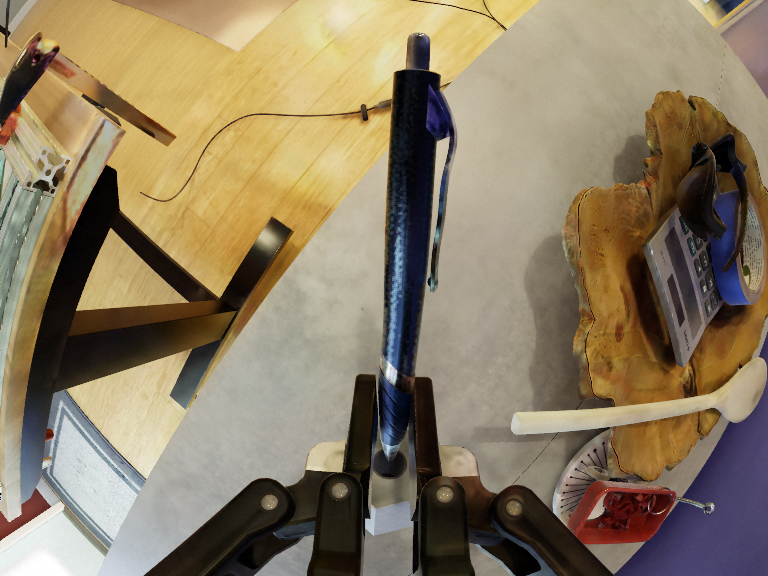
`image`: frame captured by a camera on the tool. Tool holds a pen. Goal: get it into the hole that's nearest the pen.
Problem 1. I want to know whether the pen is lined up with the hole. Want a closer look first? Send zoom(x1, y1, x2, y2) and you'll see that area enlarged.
zoom(330, 380, 450, 500)
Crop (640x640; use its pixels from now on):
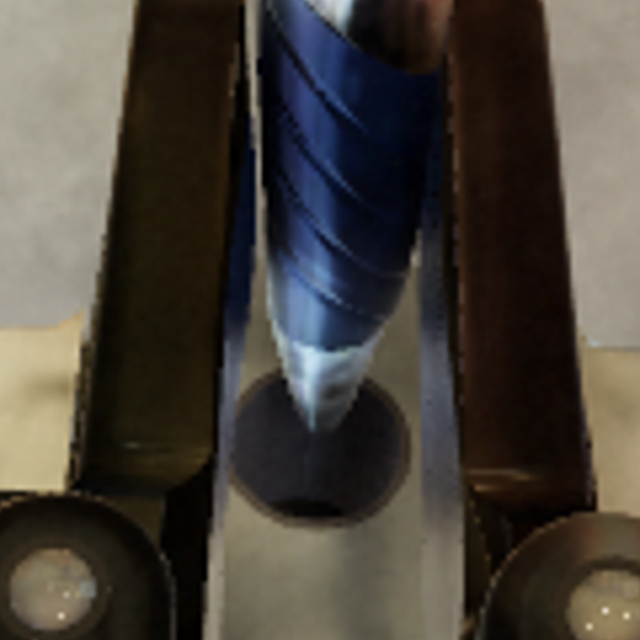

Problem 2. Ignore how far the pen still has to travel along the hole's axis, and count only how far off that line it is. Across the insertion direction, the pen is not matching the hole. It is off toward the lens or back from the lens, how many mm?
Back from the lens, 1.6 mm.

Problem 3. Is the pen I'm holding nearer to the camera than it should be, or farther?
It's farther than it should be.

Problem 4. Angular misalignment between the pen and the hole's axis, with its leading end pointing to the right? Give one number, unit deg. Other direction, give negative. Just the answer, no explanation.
1

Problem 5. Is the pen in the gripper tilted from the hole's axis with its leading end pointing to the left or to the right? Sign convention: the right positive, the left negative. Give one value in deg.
1

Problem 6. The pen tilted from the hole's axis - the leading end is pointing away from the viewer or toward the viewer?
Toward

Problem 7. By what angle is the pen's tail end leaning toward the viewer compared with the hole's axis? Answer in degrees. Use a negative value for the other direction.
-7
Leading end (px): (321, 419)
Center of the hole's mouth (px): (315, 445)
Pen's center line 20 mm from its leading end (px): (335, 262)
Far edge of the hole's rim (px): (325, 372)
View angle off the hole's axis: 26 deg
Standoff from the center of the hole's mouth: 1.5 mm
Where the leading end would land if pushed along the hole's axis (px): (319, 427)
